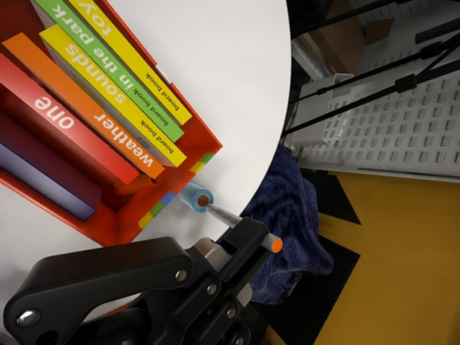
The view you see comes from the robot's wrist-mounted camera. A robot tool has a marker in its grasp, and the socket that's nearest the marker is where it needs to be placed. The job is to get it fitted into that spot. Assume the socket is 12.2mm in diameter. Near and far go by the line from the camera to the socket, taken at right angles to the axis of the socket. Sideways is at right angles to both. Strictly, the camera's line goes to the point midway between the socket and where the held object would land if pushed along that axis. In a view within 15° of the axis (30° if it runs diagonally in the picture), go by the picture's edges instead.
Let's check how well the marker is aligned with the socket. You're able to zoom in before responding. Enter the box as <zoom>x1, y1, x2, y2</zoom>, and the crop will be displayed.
<zoom>170, 150, 270, 250</zoom>
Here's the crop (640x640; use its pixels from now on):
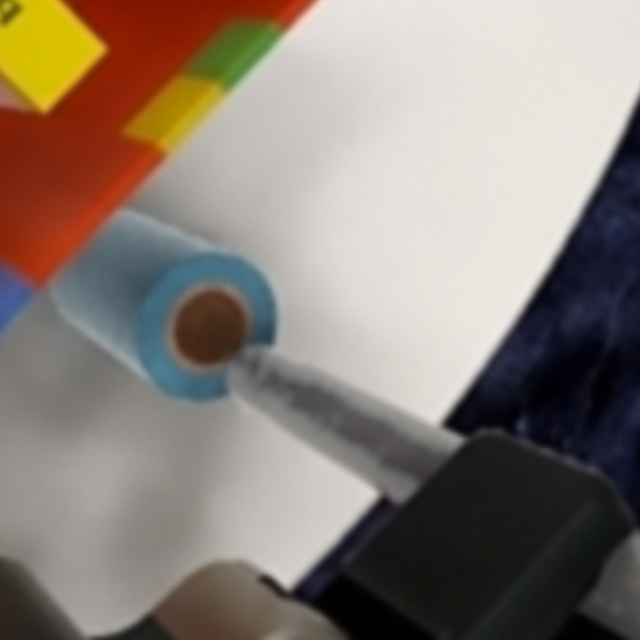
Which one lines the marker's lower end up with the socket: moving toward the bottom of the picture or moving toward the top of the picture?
Up
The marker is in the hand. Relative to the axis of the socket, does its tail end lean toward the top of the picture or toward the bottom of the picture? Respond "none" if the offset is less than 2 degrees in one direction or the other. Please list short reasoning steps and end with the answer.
Leading end at (226, 358)
50 mm back along its center line: (392, 450)
If it were straight, that would be at (390, 458)
The difference has a component of 7.6 px toward the top of the picture
At about 8.4 px/mm, that's 7.6 / 8.4 = 0.9 mm
Its tail end leans asin(0.9 / 50) = 1° that way, so its leading end points toward the bottom of the picture
Answer: none
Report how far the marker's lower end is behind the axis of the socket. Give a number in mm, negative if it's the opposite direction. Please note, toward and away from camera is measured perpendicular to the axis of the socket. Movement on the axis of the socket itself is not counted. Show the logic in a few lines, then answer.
Leading end at (226, 358), socket at (210, 328)
Gap along the axis ≈ 5.6 mm
Pushed straight in, it lands at (212, 350)
Its miss has a component of 13.8 px away from the viewer
Scale that way ≈ 5.61 px/mm
Offset = 13.8 / 5.61 = 2.5 mm
Answer: 2.5
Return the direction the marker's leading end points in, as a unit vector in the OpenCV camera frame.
[-0.51, -0.08, 0.86]
